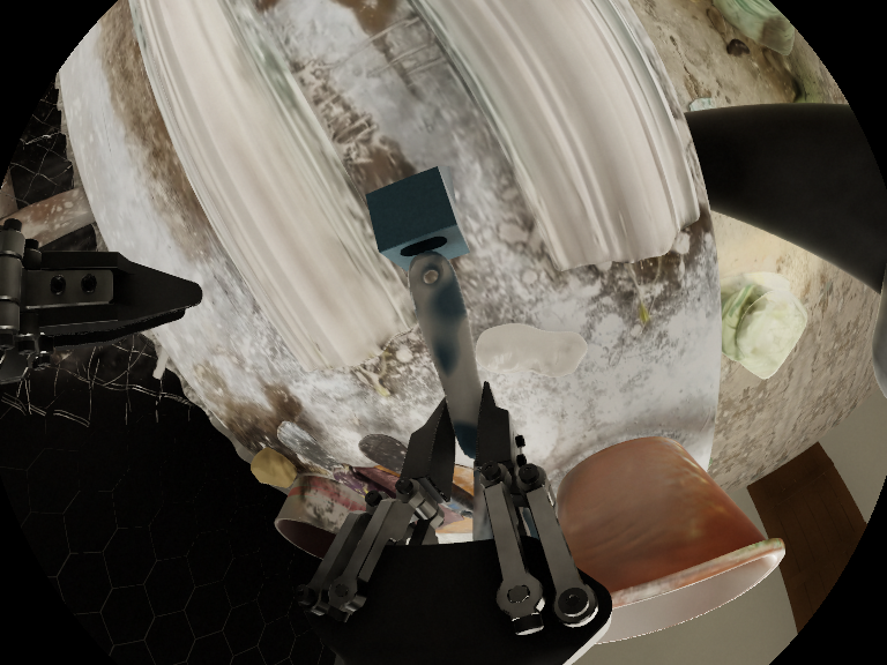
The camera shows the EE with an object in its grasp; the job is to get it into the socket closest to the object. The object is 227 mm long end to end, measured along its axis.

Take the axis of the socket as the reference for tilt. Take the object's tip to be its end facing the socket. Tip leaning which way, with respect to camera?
Away from the camera.
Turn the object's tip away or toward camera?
toward
